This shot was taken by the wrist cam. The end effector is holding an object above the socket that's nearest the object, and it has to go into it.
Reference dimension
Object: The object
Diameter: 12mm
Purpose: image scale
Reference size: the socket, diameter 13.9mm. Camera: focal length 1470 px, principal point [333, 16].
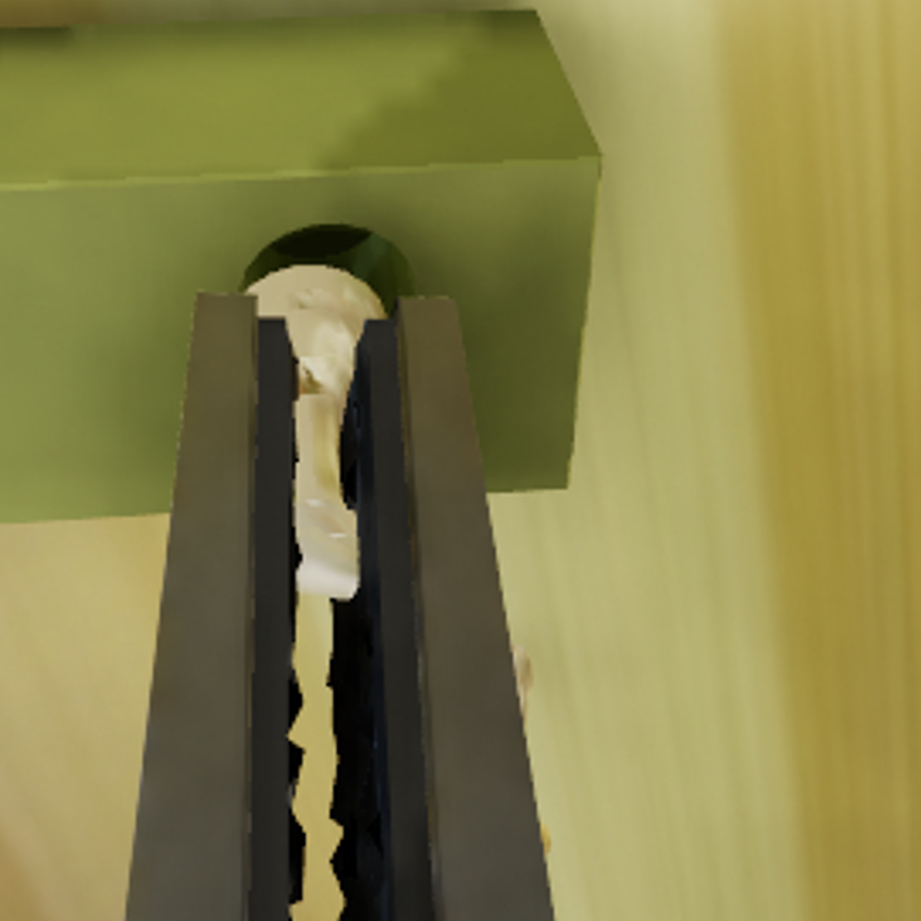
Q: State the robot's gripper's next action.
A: Move the object 1.8 mm right. Then guide it straight in.
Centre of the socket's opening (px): [327, 297]
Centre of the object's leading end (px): [308, 330]
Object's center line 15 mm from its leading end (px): [316, 472]
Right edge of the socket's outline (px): [416, 286]
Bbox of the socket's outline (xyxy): [237, 223, 416, 367]
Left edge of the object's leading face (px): [227, 339]
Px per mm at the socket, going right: 12.8
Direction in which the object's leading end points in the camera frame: [-0.05, -0.43, 0.90]
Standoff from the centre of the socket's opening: 4.1 mm
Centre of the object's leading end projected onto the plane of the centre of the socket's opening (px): [304, 296]
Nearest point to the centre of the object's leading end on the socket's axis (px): [332, 332]
